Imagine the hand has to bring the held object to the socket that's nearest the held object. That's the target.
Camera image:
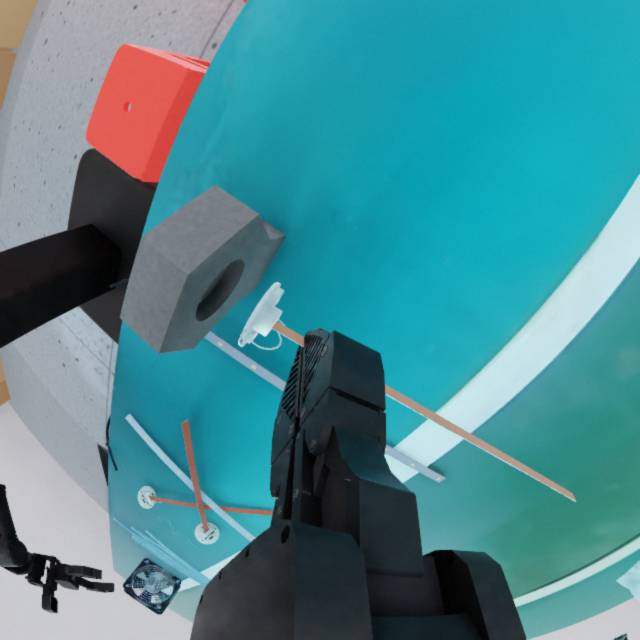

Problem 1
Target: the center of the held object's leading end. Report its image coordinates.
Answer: [257, 313]
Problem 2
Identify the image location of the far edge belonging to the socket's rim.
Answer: [228, 296]
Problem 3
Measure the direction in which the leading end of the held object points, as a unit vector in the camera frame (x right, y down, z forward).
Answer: [-0.85, -0.52, -0.04]
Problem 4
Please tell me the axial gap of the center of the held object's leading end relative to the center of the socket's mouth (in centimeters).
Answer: 2.51 cm
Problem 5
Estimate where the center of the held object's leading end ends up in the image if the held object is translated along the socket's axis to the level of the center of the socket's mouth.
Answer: [224, 287]
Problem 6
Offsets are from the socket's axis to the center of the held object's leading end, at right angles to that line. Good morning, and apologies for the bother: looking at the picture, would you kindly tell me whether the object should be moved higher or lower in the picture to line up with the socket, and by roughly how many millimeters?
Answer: Lower, by 2.5 mm
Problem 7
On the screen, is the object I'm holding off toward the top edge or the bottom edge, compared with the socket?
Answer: top
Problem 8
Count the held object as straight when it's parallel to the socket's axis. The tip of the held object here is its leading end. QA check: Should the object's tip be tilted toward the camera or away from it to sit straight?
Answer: The tip should be tilted 2° away from the camera.
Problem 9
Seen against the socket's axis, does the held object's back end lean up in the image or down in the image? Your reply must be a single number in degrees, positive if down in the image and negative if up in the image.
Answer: -5
